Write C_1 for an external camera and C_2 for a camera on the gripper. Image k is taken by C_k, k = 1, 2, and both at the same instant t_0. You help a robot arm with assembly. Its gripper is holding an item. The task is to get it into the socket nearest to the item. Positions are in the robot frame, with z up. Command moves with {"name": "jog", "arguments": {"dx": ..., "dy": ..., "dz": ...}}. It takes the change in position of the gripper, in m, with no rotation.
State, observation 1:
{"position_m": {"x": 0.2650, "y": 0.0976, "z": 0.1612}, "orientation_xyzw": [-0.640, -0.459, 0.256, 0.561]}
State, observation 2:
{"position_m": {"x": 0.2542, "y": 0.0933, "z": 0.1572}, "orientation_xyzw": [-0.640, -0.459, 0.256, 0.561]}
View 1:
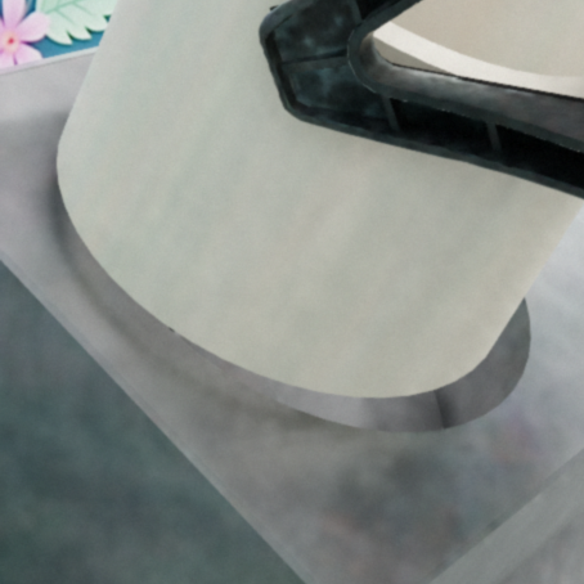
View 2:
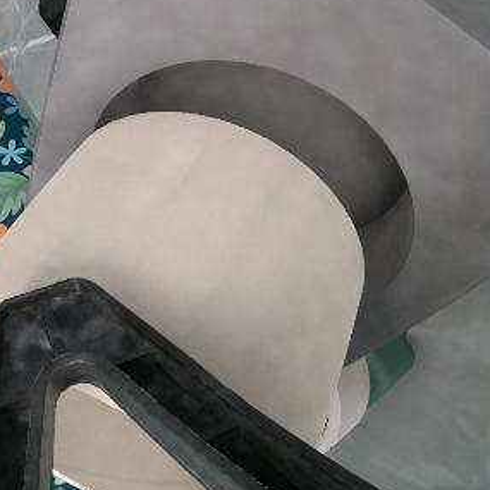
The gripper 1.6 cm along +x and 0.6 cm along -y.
{"name": "jog", "arguments": {"dx": 0.0160, "dy": -0.0060, "dz": 0.0000}}
